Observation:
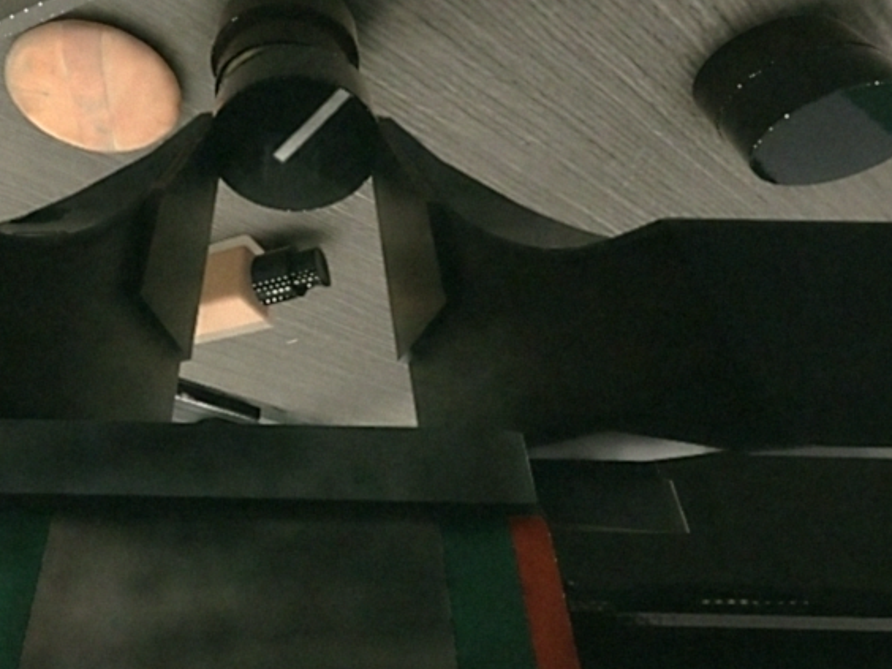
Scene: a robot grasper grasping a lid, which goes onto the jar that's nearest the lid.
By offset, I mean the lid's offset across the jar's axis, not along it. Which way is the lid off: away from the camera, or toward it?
away

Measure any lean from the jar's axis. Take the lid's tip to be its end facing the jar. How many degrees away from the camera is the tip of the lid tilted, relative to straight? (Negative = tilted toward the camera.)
9°

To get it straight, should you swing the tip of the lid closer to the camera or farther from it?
closer

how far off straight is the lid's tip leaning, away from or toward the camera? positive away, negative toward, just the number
+9°

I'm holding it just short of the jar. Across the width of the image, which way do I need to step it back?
To the left.

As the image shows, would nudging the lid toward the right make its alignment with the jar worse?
Yes

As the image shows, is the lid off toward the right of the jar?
Yes
